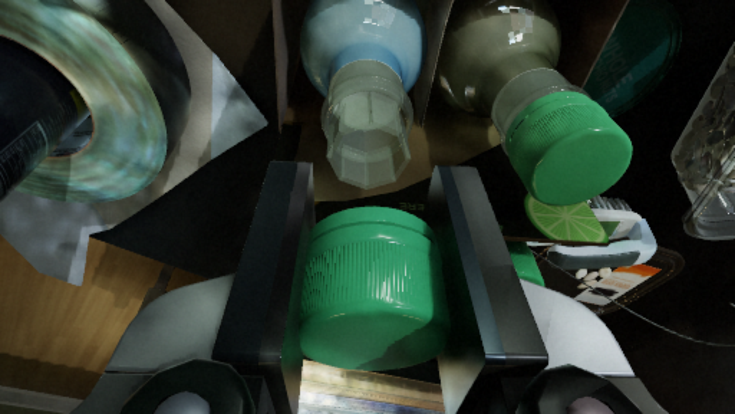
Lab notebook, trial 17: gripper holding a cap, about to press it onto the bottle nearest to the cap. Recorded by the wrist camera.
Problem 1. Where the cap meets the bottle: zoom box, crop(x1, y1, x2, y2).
crop(220, 0, 620, 400)
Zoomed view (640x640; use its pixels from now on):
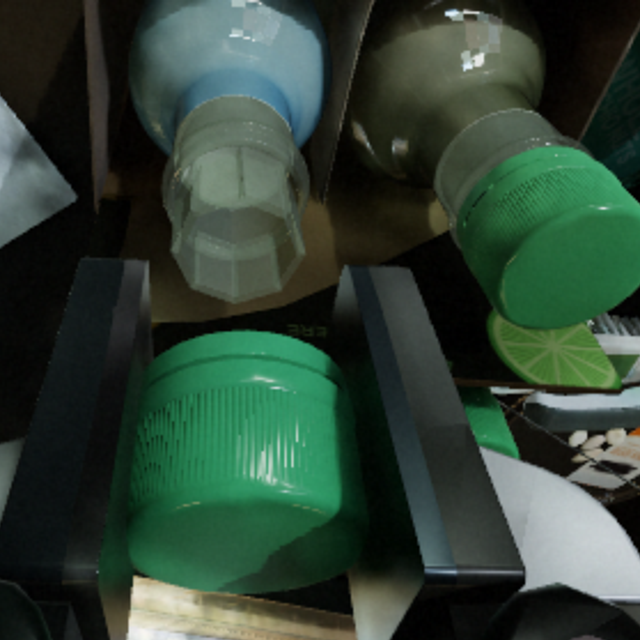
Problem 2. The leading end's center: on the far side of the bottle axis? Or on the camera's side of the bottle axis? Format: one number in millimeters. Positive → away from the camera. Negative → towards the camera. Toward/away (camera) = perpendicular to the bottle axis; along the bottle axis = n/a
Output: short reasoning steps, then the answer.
Leading end at (241, 400), bottle at (238, 252)
Gap along the axis ≈ 28.7 mm
Pushed straight on, it lands at (234, 254)
Its miss has a component of 1.4 px away from the camera
Scale that way ≈ 5.25 px/mm
Offset = 1.4 / 5.25 = 0.3 mm
Answer: 0.3
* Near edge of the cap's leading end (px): (237, 329)
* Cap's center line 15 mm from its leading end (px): (244, 521)
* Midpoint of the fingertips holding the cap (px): (241, 323)
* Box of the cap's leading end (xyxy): [135, 329, 347, 453]
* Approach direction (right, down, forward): [-0.03, -0.70, 0.72]
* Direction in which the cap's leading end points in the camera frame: [-0.01, -0.74, 0.67]
